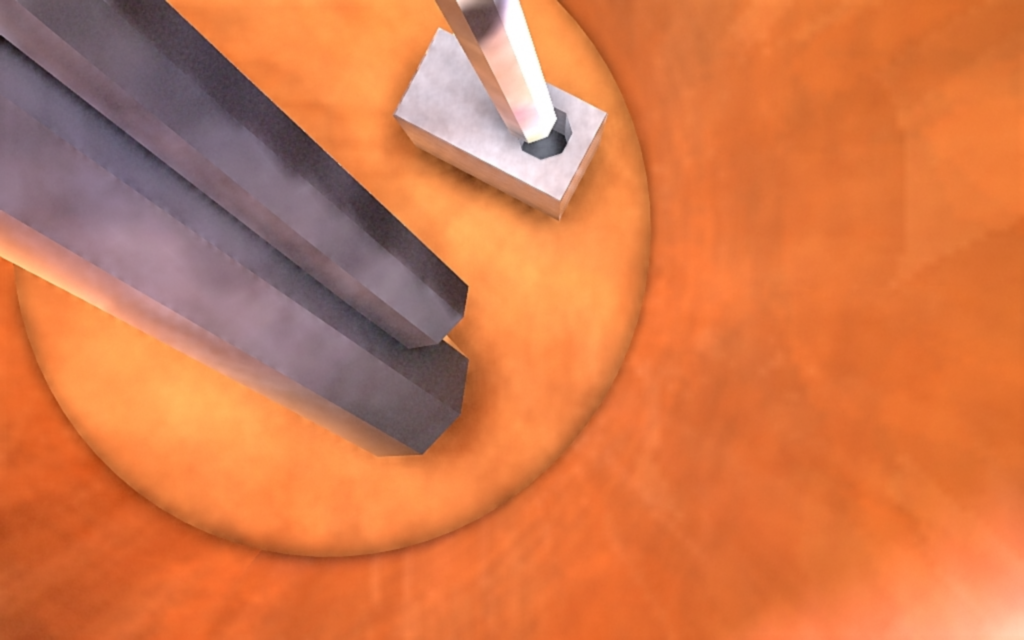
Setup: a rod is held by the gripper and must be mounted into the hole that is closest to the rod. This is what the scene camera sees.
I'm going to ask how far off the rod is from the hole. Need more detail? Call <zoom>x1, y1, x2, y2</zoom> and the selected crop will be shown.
<zoom>430, 0, 620, 190</zoom>
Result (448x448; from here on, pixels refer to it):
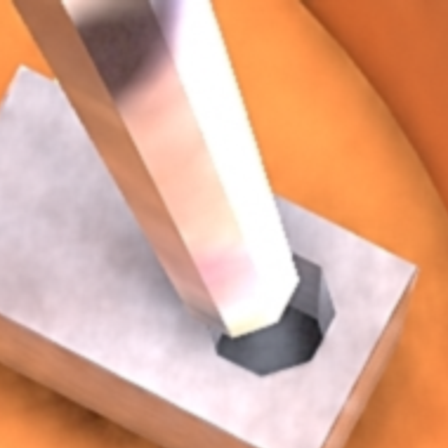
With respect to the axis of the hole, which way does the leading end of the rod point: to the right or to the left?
right
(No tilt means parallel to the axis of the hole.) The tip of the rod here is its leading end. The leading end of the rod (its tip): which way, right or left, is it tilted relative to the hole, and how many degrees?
Right, 8°
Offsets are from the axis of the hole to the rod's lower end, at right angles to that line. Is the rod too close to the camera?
No.
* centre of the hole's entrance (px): [269, 310]
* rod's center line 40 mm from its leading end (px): [134, 82]
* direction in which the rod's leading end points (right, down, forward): [0.19, 0.01, 0.98]
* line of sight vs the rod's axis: 19°
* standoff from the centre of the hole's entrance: 2 mm
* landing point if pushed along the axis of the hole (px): [239, 283]
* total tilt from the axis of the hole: 8°
